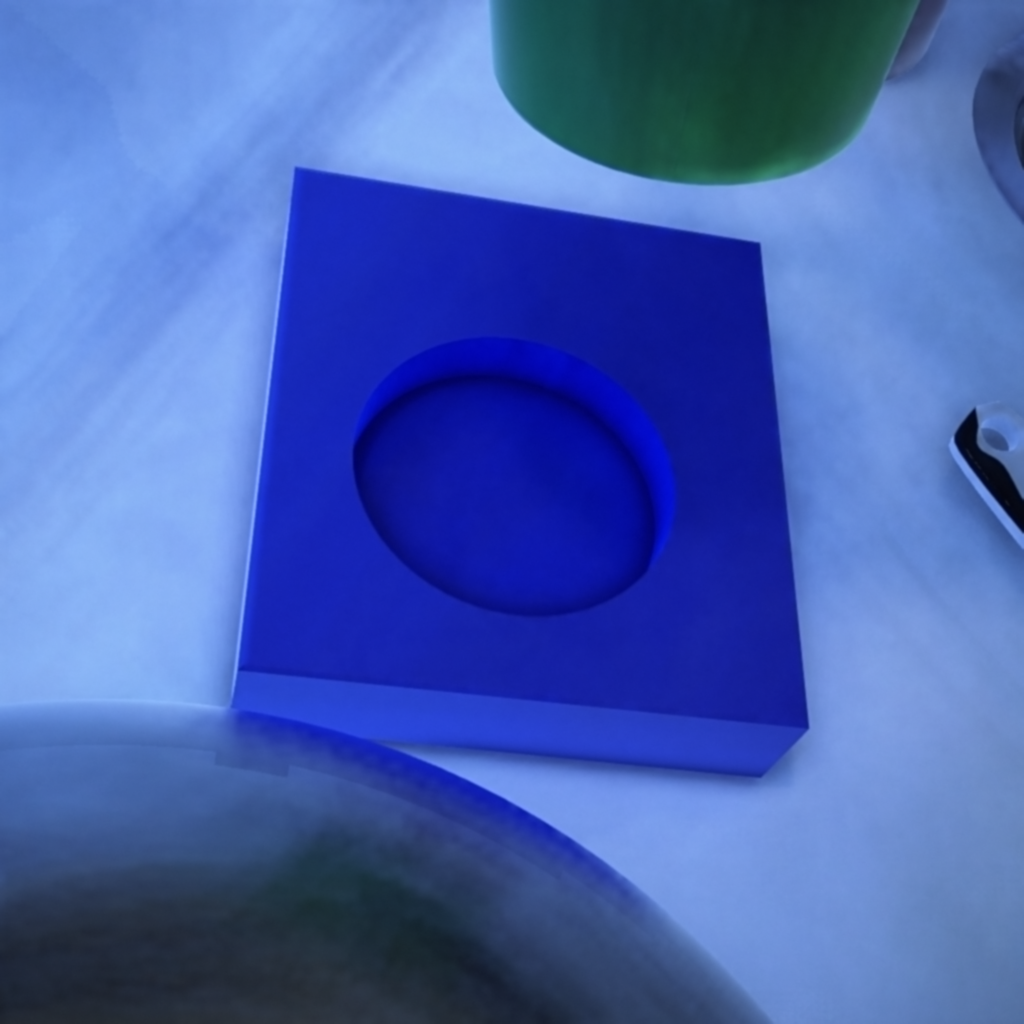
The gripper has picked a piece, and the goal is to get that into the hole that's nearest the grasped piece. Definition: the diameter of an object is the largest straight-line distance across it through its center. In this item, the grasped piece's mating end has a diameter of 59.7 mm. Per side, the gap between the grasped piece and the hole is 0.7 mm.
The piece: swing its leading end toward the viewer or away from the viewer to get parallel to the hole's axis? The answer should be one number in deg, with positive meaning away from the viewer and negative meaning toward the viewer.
9.2

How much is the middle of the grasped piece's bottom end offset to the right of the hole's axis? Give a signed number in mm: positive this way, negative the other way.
0

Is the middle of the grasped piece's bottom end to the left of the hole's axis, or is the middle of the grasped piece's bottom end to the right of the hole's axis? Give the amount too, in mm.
0 mm

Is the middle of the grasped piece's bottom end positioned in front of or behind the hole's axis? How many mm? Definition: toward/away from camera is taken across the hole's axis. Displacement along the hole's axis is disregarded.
behind, 23 mm

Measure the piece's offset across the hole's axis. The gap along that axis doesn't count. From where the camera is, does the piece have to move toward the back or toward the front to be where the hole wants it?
front

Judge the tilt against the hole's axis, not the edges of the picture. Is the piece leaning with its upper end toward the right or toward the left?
Its upper end is leaning toward the left.

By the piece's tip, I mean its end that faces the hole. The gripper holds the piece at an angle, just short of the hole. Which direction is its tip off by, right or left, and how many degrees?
Right, 11.3 degrees
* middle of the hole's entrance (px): (517, 469)
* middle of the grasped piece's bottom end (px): (678, 85)
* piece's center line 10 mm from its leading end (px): (689, 24)
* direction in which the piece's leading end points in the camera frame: [-0.08, 0.69, 0.72]
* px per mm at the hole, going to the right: 5.4

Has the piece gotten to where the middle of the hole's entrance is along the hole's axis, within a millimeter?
no
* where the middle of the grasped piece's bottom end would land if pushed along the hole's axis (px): (554, 380)
